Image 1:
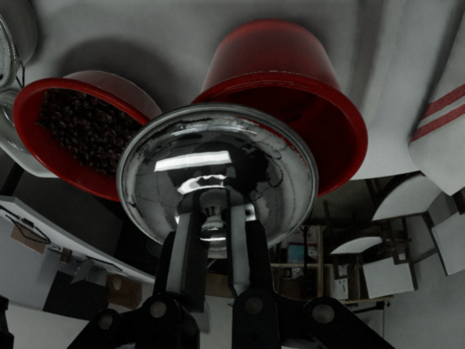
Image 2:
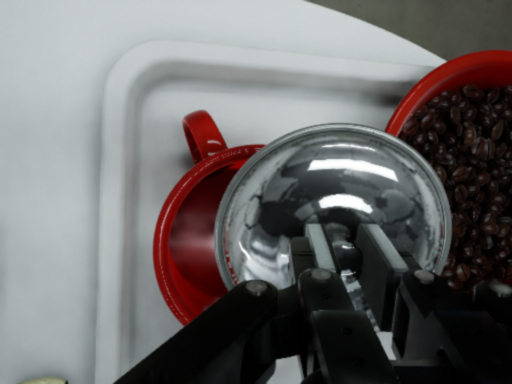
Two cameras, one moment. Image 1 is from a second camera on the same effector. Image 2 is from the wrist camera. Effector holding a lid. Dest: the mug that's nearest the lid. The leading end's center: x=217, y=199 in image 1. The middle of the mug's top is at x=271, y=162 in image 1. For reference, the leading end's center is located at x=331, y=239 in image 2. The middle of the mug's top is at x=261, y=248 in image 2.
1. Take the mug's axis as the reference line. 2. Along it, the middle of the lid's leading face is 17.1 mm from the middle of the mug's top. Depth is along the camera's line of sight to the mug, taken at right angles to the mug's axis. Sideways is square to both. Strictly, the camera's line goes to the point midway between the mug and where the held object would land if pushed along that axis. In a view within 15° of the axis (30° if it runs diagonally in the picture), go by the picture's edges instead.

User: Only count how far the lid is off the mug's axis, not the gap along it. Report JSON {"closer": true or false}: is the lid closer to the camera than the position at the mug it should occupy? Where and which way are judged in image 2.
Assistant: {"closer": false}

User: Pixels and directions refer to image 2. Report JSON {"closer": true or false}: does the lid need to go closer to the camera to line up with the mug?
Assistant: {"closer": true}

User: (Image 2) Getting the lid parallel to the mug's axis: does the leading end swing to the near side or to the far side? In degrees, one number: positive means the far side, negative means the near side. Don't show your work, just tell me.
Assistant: -4.0

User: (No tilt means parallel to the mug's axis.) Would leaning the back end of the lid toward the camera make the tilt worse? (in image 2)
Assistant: Yes

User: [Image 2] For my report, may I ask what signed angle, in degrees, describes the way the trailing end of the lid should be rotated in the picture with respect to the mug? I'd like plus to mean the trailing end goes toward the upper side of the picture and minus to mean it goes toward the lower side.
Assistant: +20.3°

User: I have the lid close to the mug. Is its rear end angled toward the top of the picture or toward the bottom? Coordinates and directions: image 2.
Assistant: Bottom

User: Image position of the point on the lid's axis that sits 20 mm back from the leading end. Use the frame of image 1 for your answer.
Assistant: x=216, y=233

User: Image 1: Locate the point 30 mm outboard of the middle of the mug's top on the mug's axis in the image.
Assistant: x=270, y=222

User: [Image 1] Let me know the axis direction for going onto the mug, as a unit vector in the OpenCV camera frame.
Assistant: [0.11, -0.83, 0.54]

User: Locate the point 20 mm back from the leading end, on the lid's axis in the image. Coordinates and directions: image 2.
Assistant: x=341, y=261

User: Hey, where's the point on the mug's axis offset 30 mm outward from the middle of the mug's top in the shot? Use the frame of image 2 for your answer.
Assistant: x=279, y=257

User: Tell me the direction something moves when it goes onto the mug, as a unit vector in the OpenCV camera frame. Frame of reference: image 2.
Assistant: [-0.21, 0.01, 0.98]

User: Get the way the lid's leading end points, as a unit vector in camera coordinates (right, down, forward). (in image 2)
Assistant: [-0.02, -0.30, 0.96]

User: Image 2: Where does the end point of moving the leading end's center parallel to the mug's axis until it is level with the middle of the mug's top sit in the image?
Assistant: x=317, y=235

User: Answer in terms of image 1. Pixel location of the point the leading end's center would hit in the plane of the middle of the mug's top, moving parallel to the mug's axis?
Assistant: x=221, y=169

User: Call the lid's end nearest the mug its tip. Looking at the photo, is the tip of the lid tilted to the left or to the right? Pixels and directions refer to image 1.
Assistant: To the left.

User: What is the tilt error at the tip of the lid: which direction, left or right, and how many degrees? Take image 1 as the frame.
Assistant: Left, 7.2°
